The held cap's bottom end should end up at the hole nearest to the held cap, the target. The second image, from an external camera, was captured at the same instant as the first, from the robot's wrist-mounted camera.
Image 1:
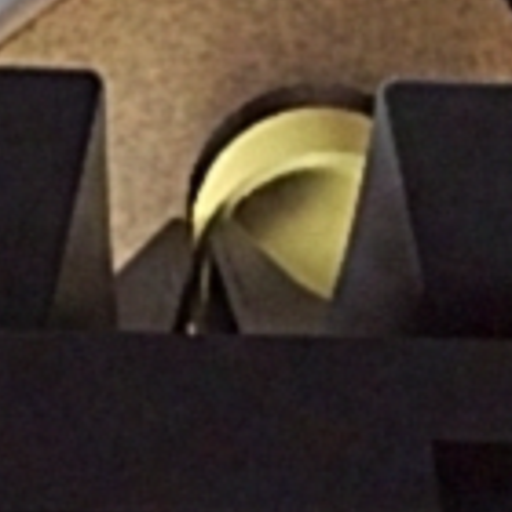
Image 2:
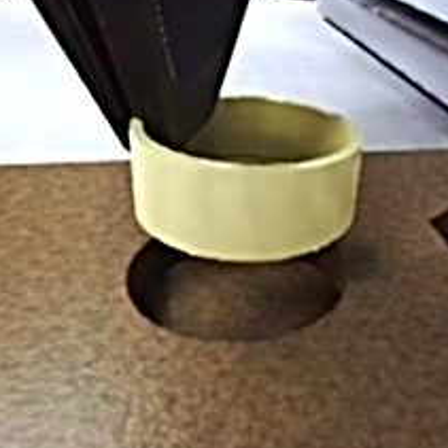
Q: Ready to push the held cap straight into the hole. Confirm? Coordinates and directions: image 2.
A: Not yet. Tilt the held cap's back end 2° nearer to the camera, pivoting on its leading end. Move the held cap 1.0 mm to the left and 1.9 mm nearer to the camera. Then guide it straight in.
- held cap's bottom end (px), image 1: (318, 229)
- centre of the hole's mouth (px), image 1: (313, 207)
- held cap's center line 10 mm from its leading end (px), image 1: (323, 274)
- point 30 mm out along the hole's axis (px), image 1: (331, 358)
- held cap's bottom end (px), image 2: (249, 209)
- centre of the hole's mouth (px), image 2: (242, 266)
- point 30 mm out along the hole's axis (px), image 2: (243, 74)
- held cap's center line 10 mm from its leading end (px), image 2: (251, 146)
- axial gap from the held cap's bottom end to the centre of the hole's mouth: 9.2 mm
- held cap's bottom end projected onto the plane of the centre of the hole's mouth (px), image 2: (249, 259)
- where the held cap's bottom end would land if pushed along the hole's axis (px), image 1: (313, 190)
